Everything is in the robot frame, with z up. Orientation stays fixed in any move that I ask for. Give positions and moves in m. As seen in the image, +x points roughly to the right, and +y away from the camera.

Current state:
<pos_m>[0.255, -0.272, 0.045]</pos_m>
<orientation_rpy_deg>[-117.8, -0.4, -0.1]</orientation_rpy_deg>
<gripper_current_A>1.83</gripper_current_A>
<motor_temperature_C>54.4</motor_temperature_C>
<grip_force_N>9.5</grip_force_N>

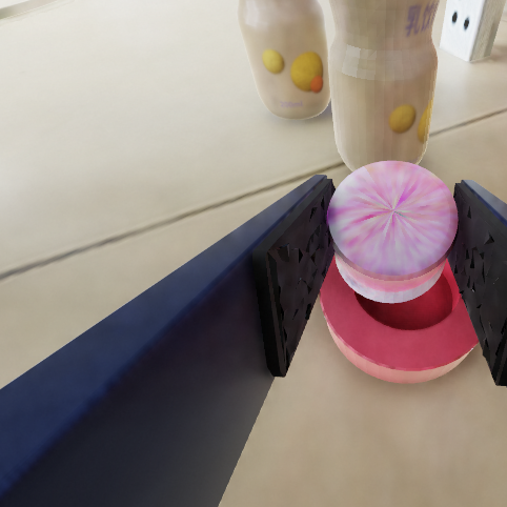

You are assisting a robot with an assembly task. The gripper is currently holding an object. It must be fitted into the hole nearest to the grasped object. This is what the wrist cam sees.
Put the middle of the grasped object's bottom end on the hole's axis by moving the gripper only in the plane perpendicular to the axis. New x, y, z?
[0.262, -0.275, 0.045]
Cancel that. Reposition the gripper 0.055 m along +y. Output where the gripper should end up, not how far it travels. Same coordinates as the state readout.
[0.255, -0.217, 0.045]
